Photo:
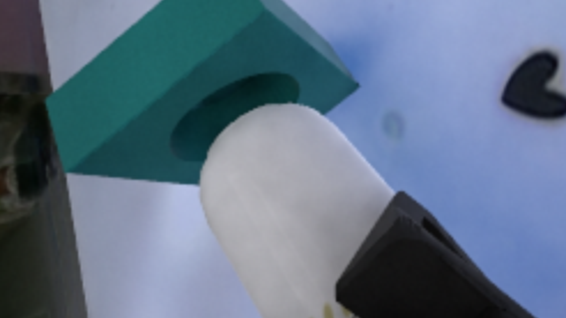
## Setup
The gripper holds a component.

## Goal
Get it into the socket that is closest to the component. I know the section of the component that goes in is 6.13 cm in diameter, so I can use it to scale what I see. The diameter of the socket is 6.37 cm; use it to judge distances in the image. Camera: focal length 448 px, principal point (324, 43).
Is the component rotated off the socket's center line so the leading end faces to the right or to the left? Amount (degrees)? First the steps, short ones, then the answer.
Leading end at (248, 137)
50 mm back along its center line: (321, 237)
If it were straight, that would be at (306, 248)
The difference has a component of 17.9 px to the right
At about 2.82 px/mm, that's 17.9 / 2.82 = 6.3 mm
Its tail end leans asin(6.3 / 50) = 7° that way, so its leading end points to the left
Answer: Left, 7°
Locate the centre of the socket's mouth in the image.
(238, 119)
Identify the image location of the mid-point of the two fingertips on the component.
(352, 266)
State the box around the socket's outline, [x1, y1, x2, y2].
[169, 72, 299, 162]
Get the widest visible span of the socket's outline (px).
145 px
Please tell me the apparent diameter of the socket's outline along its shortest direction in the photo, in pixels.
64 px
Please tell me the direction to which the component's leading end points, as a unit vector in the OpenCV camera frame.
[-0.61, -0.64, 0.47]
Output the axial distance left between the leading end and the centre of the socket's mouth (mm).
15.4 mm
